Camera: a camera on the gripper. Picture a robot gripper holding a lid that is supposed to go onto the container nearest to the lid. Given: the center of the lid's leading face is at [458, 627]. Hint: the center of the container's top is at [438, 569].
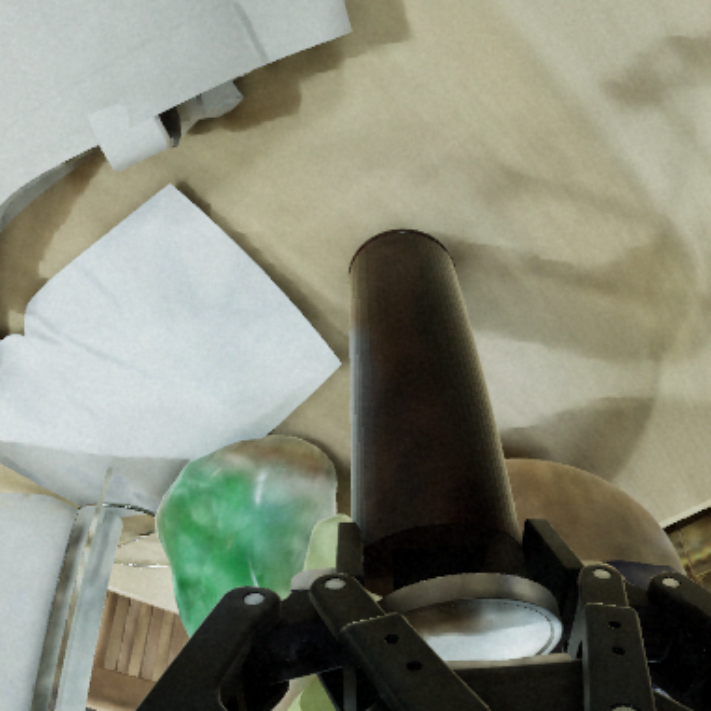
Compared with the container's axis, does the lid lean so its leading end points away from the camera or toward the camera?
away
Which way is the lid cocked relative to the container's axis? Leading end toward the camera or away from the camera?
away
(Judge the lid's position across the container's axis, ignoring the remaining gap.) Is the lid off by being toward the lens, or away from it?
Toward the lens, 9.3 mm.
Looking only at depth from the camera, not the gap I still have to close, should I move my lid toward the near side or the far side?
Toward the far side.
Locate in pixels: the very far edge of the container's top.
[442, 602]
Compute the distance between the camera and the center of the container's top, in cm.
16.6 cm
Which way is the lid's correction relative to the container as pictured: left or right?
Left
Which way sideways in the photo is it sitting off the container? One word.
right
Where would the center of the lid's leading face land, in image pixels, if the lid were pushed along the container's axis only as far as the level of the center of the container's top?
[450, 553]
